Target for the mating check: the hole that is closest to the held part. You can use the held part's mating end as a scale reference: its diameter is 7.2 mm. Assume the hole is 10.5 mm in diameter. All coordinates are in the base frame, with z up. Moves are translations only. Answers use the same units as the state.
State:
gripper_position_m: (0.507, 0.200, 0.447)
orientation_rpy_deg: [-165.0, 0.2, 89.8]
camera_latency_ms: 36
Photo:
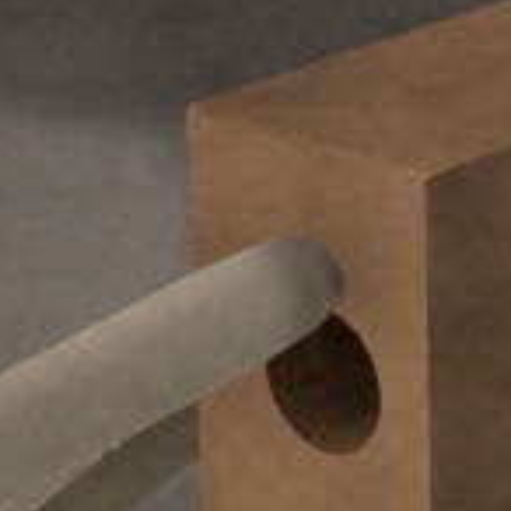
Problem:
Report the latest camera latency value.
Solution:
36 ms
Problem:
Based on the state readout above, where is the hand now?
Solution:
(0.507, 0.200, 0.447)
